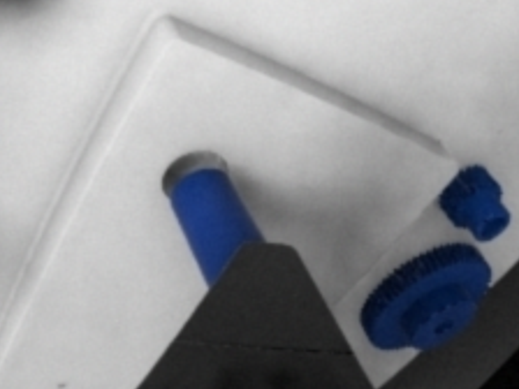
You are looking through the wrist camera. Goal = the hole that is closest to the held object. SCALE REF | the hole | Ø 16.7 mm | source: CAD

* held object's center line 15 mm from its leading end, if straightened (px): (218, 236)
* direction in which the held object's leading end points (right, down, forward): [-0.37, -0.68, 0.64]
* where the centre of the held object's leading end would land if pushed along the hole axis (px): (198, 186)

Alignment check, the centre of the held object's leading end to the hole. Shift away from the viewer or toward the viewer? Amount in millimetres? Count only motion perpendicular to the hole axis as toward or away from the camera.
2.8 mm toward

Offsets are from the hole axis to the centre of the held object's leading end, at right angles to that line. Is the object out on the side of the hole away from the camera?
Yes
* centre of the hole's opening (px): (195, 179)
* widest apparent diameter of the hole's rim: 69 px
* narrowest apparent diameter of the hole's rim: 49 px

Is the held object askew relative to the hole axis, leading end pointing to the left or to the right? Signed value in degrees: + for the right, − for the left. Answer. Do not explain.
-4

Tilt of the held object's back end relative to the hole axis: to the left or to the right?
right
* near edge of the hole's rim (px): (186, 154)
